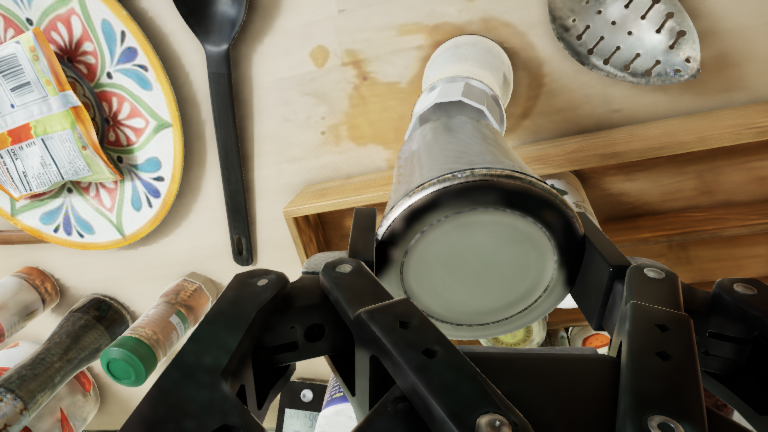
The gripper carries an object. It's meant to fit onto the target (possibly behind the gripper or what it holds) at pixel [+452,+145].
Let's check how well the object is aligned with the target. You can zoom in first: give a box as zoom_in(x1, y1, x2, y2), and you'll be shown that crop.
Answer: zoom_in(310, 0, 560, 250)
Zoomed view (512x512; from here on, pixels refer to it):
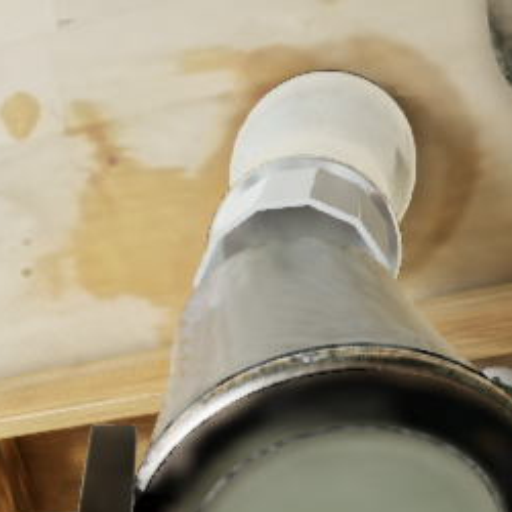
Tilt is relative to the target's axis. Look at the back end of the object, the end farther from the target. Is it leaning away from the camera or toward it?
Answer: Away
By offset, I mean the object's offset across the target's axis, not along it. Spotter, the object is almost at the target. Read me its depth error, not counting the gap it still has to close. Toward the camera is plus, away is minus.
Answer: -5.0 mm
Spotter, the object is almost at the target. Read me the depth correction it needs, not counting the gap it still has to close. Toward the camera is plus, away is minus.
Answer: +5.0 mm
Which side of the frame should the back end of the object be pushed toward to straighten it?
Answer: Left
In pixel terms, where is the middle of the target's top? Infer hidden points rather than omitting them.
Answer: x=291, y=297
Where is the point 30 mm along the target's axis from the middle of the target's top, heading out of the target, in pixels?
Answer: x=279, y=344
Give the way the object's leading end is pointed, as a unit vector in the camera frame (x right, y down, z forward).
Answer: [0.00, -0.57, 0.82]
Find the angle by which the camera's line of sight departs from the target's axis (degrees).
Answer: 17.2
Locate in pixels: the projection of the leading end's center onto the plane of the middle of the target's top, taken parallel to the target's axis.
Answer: x=298, y=322
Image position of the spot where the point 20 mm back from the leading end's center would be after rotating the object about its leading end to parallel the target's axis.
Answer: x=284, y=387
